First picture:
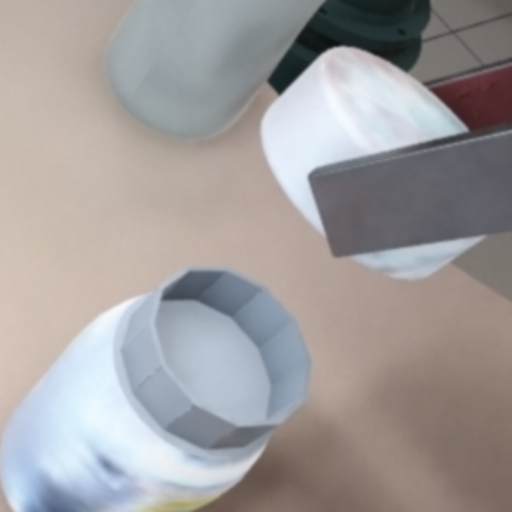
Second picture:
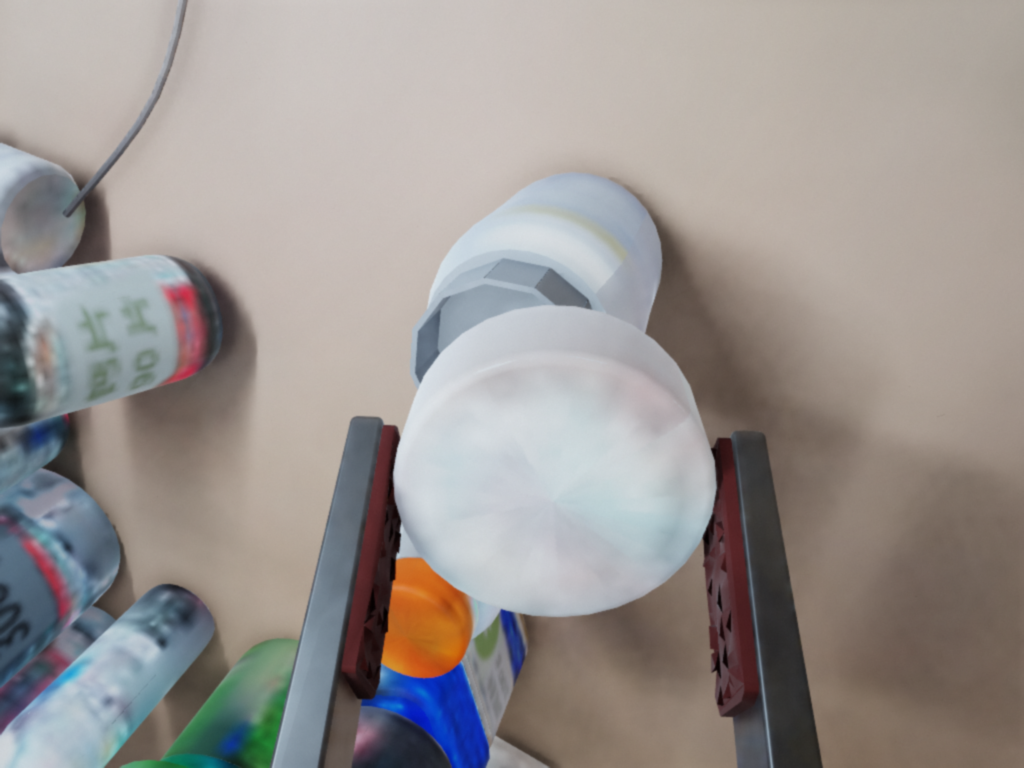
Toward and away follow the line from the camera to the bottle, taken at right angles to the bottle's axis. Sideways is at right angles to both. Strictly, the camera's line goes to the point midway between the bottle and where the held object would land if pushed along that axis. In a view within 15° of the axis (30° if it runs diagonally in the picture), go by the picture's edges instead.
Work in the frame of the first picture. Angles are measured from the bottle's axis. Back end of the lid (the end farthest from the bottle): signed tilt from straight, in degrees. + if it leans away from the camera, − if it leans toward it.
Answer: 12°
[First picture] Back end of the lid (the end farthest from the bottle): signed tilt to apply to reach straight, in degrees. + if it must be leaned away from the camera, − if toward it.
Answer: -12°
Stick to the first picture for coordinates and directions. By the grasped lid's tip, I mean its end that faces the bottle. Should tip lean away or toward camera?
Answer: away
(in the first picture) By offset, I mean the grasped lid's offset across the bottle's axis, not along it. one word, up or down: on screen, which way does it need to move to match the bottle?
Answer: down
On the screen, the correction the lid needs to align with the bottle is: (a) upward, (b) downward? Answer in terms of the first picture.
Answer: (b) downward
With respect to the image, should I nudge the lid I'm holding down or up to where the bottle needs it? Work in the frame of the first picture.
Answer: down
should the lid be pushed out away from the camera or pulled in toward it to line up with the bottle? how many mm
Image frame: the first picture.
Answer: pulled in toward the camera, 21.2 mm
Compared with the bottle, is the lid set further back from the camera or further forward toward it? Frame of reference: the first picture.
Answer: Further back
